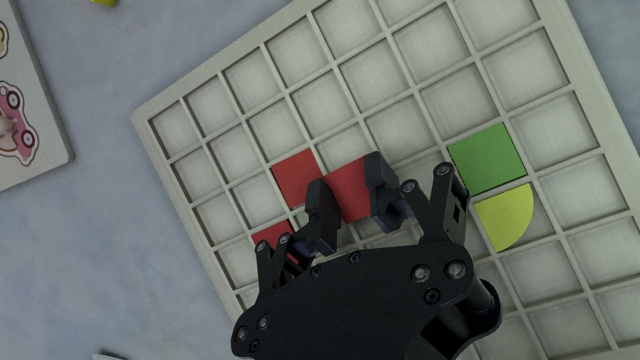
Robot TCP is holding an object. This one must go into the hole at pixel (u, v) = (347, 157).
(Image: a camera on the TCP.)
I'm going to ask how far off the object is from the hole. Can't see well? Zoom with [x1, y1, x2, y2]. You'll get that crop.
[260, 50, 480, 270]
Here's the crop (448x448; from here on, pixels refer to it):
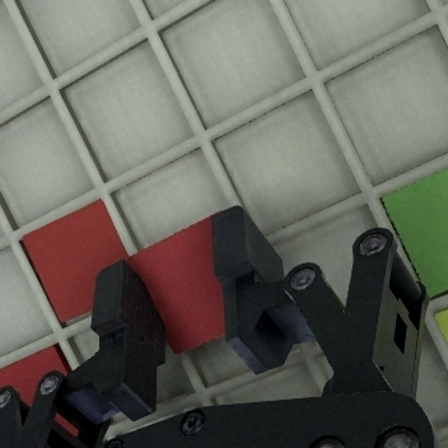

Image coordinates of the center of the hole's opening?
(177, 218)

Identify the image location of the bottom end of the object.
(200, 282)

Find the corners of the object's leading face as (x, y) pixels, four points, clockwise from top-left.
(130, 255), (223, 208), (275, 310), (179, 351)

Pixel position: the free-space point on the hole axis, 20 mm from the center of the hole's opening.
(155, 229)

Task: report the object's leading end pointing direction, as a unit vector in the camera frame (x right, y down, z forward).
[0.37, -0.22, 0.91]

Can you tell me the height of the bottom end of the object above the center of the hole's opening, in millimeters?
14.7

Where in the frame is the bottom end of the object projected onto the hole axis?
(161, 226)

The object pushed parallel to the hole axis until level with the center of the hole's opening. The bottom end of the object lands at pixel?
(213, 270)

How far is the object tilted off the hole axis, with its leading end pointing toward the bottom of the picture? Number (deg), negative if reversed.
-2

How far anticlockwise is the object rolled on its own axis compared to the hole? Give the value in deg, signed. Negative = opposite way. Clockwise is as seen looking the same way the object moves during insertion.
1

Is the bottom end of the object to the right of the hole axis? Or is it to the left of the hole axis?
right

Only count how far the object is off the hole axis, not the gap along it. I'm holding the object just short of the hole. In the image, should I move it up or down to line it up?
up

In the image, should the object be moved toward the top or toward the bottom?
Top
